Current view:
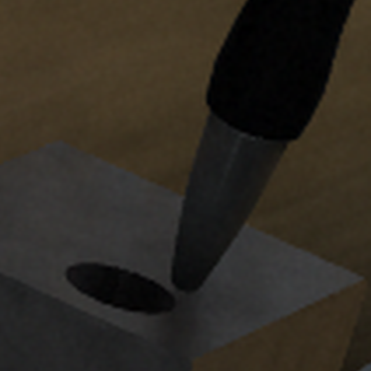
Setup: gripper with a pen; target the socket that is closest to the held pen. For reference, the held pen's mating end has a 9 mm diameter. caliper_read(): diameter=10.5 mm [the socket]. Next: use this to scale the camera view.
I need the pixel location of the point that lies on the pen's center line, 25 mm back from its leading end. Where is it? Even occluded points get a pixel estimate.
x=282, y=46

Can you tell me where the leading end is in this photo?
x=183, y=287

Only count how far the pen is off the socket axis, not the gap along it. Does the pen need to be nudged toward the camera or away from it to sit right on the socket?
Toward it

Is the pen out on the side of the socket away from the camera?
Yes

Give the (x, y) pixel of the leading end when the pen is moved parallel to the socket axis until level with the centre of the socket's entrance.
x=180, y=294

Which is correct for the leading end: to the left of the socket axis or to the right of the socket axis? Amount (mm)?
Right, 5.3 mm

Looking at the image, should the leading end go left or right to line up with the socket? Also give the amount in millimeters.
Left, 5.3 mm

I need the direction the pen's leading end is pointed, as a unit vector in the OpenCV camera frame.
[-0.37, 0.87, 0.31]

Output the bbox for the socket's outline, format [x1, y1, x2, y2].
[65, 263, 176, 313]

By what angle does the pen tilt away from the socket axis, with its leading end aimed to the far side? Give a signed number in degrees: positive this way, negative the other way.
1.7

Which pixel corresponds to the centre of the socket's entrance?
x=120, y=288

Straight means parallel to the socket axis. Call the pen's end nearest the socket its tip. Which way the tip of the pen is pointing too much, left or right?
It points too much to the left.

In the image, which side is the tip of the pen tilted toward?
Left

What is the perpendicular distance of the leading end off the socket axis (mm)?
6.2 mm
